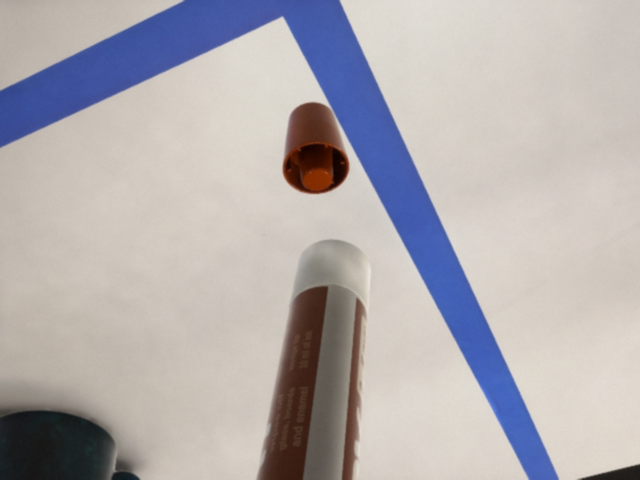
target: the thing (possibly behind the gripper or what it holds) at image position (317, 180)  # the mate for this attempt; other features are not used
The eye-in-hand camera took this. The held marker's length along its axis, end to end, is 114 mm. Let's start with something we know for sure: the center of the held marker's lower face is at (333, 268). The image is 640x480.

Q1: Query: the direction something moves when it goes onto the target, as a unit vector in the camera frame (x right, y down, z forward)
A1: [-0.06, -0.70, 0.71]
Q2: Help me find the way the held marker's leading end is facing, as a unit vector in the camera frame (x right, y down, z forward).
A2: [0.09, -0.58, 0.81]
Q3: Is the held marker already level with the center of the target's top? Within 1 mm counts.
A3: no
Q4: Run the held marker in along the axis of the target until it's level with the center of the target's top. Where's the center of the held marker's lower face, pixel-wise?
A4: (324, 174)
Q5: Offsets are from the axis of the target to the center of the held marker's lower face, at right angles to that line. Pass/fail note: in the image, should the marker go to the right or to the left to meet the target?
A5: To the left
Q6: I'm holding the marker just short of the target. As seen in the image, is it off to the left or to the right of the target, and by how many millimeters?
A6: To the right, 2 mm
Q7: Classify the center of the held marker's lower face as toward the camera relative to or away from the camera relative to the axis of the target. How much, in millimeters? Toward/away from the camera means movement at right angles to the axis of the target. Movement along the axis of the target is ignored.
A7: toward, 2 mm
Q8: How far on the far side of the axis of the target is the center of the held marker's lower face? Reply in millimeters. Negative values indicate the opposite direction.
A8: -2
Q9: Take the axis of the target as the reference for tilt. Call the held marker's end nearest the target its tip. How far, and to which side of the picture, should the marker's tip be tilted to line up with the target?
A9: 8° to the left
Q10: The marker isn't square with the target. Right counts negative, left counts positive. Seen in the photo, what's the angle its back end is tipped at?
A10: 8°
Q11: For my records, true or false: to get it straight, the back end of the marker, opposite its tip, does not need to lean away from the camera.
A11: False
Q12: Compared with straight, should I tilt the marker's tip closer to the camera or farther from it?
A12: Closer to the camera.
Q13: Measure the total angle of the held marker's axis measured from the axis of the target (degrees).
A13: 12°
